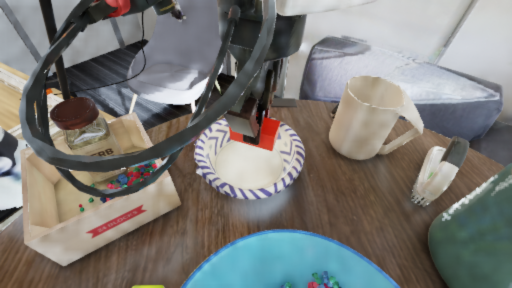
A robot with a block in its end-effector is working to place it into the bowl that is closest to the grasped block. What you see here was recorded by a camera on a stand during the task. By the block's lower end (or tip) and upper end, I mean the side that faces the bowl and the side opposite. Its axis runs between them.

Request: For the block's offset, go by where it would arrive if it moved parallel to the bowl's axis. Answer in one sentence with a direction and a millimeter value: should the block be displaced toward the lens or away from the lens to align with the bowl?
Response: It should be displaced 10 mm toward the lens.
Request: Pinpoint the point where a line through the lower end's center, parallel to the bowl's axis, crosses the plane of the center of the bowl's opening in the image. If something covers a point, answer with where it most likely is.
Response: [253, 142]
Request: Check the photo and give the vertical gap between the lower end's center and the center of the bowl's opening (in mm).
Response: 10 mm
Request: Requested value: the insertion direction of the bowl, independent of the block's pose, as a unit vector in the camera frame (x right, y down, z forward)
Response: [-0.04, 0.69, 0.73]
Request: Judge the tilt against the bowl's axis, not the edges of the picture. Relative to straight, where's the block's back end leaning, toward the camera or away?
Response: It's leaning toward the camera.
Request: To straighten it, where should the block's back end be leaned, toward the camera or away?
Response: It should be leaned away from the camera.
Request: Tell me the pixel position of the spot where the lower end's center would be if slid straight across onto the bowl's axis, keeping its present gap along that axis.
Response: [250, 142]
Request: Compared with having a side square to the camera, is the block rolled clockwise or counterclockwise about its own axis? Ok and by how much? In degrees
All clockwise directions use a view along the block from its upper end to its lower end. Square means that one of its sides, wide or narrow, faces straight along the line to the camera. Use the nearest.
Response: Clockwise, 16°
